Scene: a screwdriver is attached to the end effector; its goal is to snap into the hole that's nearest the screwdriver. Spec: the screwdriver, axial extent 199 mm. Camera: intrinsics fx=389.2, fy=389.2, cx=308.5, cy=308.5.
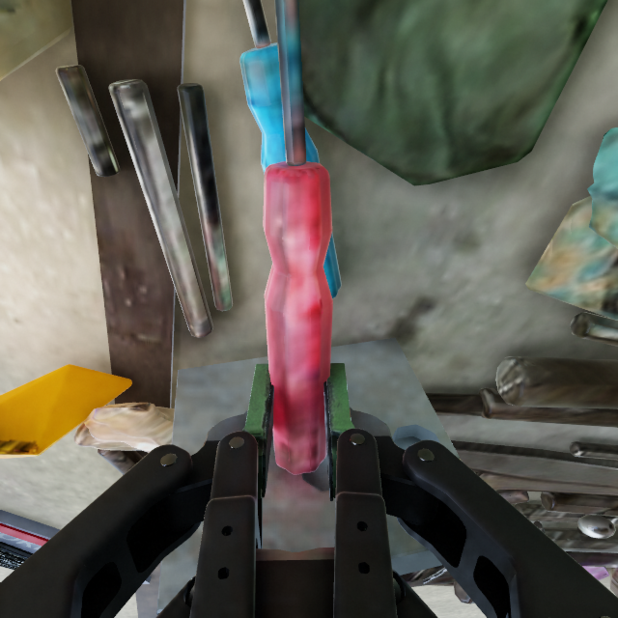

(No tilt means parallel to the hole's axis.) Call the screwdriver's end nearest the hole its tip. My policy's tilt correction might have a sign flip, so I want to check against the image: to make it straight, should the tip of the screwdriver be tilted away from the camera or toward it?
The tip should be tilted away from the camera.
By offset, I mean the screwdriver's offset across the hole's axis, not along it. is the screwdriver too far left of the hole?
yes
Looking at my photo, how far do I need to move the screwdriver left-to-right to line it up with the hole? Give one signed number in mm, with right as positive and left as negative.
+12 mm
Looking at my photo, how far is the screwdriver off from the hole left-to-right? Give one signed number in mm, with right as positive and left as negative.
-12 mm
